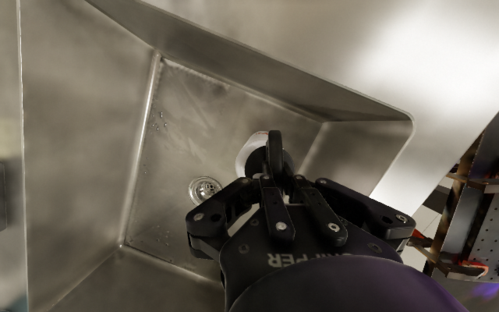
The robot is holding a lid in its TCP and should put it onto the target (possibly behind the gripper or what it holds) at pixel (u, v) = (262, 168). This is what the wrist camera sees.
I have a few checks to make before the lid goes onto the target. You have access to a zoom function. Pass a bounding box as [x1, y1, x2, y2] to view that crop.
[220, 130, 320, 230]
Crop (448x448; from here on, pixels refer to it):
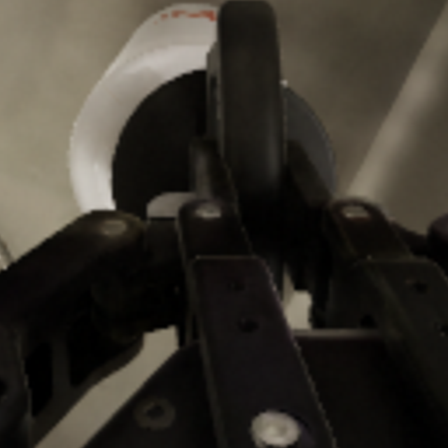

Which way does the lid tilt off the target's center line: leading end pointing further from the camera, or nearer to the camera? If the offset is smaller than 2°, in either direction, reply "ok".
Further

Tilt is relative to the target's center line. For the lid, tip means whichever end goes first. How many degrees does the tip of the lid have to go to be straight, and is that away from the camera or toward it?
16.7°, toward the camera

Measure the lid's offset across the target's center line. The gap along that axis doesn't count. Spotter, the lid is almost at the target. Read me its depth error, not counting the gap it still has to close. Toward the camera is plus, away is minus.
+4.8 mm

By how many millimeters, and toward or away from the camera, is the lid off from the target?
4.8 mm toward the camera.

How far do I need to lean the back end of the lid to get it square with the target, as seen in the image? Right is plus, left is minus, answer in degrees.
-6.8°

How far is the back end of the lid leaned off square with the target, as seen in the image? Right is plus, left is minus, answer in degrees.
6.8°

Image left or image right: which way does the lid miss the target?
Image right

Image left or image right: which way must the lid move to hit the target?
Image left
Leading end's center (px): (214, 175)
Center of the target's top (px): (190, 170)
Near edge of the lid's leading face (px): (207, 71)
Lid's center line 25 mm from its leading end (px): (226, 178)
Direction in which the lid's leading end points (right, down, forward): [-0.02, 0.05, 1.00]
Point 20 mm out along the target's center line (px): (189, 189)

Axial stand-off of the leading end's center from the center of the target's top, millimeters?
Hard to tell at this size: about 2 to 28 mm. A closer look would help.
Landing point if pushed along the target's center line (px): (213, 157)
